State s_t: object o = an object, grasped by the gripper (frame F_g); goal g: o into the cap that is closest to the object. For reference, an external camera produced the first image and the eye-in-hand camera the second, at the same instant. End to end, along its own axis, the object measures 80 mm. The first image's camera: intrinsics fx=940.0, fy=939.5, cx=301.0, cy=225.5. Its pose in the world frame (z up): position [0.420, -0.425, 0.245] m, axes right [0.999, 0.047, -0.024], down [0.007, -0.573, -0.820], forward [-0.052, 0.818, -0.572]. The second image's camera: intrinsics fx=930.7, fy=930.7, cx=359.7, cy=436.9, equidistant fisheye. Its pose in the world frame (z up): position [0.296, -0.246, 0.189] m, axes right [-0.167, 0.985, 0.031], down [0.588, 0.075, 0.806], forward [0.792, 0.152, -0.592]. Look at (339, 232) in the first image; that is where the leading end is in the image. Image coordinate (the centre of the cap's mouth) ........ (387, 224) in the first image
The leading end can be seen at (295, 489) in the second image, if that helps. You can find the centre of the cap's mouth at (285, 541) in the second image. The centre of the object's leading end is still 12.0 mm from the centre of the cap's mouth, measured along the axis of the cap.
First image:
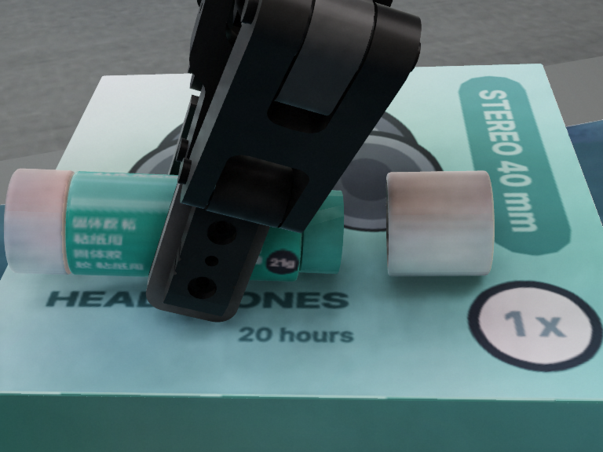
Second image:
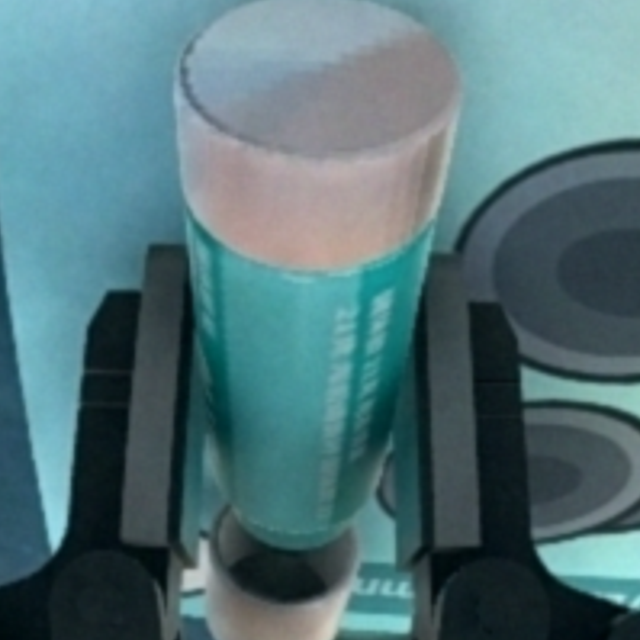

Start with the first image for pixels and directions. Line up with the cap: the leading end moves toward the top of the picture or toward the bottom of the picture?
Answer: Up
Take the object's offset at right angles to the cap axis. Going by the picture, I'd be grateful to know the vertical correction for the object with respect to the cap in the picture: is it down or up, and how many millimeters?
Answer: Up, 2 mm
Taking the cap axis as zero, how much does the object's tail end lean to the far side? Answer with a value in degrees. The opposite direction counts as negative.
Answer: -8
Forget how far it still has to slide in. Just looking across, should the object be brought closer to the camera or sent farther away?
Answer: closer
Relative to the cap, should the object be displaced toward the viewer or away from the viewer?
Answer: Toward the viewer
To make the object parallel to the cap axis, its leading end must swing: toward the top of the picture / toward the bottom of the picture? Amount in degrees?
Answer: 3 degrees up
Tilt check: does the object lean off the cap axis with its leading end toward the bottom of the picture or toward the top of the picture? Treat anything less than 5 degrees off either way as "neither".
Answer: neither
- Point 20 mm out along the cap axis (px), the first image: (306, 225)
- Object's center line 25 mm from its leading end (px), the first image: (239, 228)
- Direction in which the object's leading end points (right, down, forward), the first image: [1.00, 0.04, 0.07]
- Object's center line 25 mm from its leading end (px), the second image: (299, 401)
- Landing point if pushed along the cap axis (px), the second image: (287, 529)
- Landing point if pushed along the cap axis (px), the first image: (387, 231)
